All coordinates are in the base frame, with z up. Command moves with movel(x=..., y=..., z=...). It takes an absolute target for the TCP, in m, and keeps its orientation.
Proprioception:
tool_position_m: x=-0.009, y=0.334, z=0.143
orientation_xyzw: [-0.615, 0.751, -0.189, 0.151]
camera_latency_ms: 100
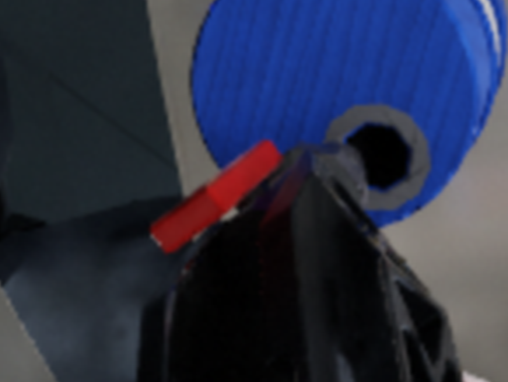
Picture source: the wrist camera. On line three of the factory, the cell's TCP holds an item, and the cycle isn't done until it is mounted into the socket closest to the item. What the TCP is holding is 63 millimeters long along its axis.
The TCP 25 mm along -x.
movel(x=-0.034, y=0.334, z=0.143)
